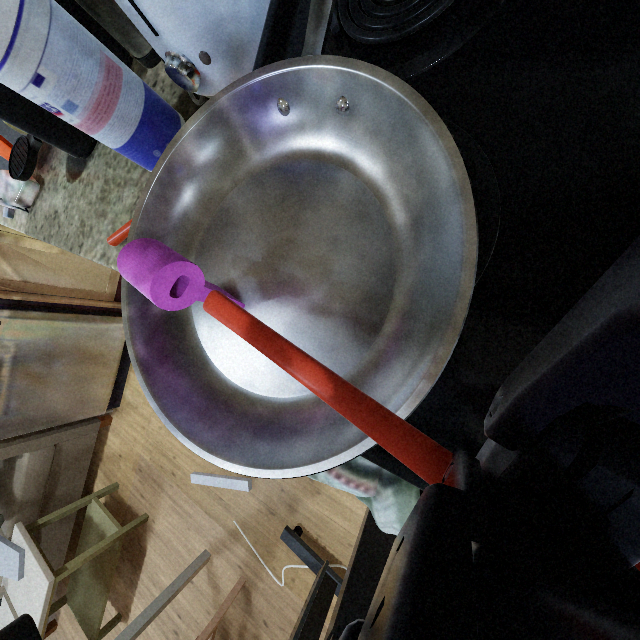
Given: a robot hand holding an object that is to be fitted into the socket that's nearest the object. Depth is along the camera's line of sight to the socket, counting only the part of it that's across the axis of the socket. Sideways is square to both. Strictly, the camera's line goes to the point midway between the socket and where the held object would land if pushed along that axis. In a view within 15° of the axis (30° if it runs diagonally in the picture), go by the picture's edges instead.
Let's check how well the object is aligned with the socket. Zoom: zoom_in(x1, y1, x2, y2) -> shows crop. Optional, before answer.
zoom_in(150, 250, 270, 370)
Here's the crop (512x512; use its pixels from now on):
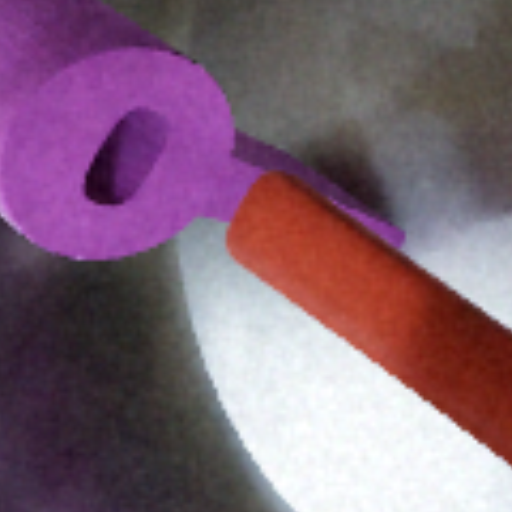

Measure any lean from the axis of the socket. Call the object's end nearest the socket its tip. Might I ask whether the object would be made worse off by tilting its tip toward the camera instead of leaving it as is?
No

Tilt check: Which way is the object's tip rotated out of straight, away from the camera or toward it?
The tip is rotated 10° away from the camera.

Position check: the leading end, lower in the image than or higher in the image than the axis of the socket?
Higher

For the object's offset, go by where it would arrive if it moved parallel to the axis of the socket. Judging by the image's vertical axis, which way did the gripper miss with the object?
Up

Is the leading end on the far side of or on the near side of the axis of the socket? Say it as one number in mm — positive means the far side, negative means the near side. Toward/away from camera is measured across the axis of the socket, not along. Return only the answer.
+6.2

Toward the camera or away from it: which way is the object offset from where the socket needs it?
Away

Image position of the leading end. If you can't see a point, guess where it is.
(250, 207)

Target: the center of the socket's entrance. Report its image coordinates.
(127, 157)

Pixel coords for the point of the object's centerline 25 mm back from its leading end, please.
(332, 266)

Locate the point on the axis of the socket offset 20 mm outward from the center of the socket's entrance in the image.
(199, 211)

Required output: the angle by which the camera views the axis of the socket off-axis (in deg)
39

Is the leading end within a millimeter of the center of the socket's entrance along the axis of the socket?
No

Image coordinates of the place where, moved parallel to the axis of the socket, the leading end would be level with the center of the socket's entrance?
(175, 152)

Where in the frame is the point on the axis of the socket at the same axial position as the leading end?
(203, 214)
